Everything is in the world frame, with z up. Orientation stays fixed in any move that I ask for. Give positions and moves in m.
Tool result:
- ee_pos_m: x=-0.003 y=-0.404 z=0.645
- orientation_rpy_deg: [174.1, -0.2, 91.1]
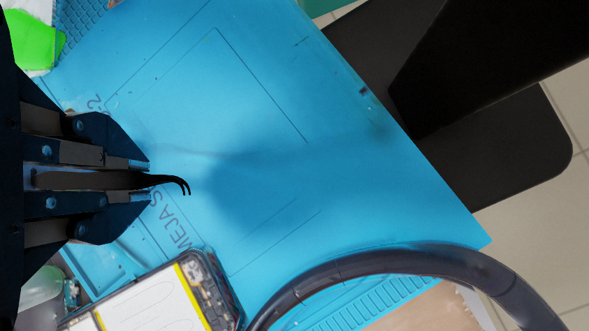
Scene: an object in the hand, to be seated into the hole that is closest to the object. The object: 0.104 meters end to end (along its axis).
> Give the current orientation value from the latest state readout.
[174.1, -0.2, 91.1]

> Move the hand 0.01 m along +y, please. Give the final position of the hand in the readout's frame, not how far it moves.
x=-0.003 y=-0.394 z=0.645
